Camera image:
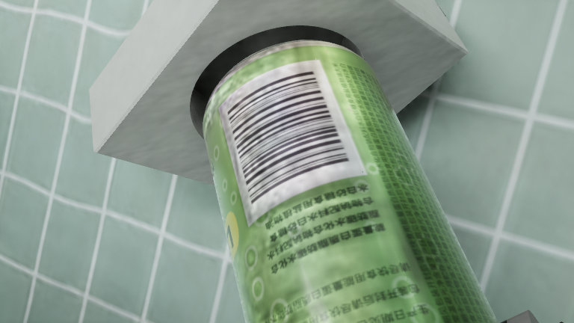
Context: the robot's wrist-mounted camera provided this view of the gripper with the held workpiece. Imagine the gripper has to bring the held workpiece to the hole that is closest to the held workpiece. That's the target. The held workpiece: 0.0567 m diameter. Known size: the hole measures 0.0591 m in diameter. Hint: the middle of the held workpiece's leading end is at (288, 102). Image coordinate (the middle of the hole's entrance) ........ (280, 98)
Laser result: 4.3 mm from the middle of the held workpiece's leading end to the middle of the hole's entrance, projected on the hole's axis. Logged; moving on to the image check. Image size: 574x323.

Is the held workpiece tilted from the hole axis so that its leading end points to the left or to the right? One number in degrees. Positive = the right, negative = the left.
0.0
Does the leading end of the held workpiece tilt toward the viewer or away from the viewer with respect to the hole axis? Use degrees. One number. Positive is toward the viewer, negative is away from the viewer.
0.7
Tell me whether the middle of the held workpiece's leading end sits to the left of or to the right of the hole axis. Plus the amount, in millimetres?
1.9 mm right
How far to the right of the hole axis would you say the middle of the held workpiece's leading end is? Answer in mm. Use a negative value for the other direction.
1.9
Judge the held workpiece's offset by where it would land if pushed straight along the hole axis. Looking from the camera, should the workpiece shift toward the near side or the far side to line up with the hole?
Far side
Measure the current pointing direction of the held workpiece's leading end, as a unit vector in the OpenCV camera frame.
[-0.25, -0.78, 0.58]
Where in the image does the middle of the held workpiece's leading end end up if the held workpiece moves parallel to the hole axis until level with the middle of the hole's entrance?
(284, 92)
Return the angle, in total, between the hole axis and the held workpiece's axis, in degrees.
0.7
